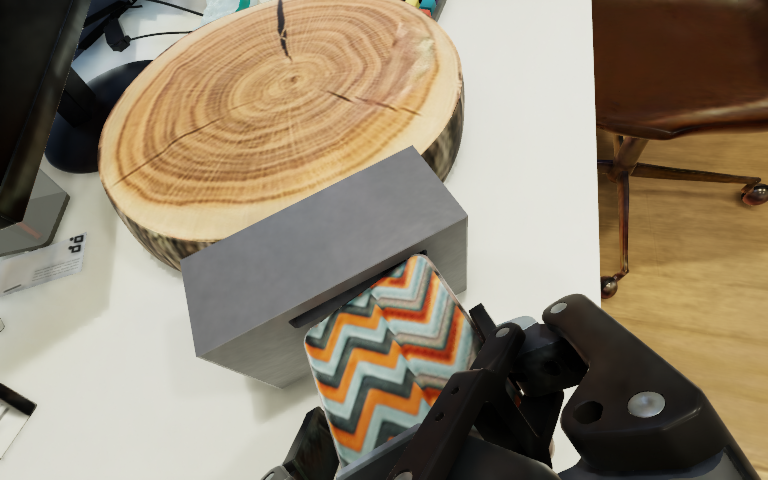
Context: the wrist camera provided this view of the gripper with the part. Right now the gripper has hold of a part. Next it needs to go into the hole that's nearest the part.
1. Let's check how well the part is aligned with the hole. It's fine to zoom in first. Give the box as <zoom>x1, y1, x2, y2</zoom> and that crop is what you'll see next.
<zoom>200, 190, 470, 460</zoom>
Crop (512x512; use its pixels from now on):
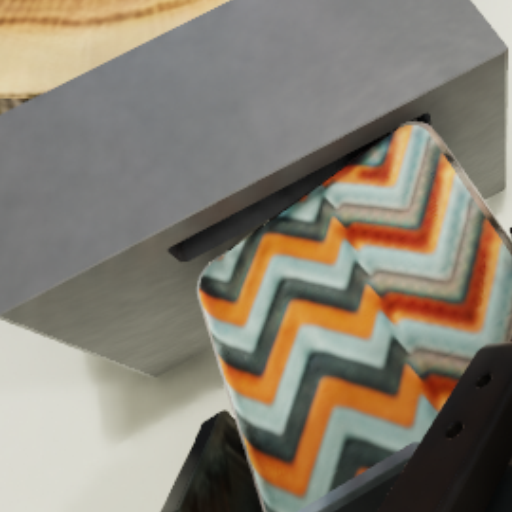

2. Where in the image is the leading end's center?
(311, 201)

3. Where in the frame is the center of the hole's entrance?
(305, 188)

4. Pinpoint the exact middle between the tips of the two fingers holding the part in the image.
(389, 333)

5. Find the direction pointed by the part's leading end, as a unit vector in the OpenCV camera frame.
[-0.40, -0.66, 0.64]

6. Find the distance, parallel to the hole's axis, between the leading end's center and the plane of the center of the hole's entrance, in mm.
3.1 mm

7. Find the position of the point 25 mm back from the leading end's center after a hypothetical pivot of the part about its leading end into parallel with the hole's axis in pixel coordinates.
(348, 277)

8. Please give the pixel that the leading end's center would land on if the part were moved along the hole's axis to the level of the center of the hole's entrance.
(307, 192)

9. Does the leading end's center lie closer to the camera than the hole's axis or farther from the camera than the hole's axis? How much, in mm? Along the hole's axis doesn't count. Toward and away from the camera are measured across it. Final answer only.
2.9 mm farther

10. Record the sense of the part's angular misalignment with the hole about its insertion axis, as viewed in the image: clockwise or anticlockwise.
anticlockwise

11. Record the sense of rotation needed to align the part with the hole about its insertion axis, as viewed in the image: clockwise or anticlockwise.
clockwise

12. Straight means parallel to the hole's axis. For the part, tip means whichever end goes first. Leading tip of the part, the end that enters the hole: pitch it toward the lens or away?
Toward the lens

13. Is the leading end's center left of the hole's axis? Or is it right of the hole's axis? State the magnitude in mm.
0.0 mm
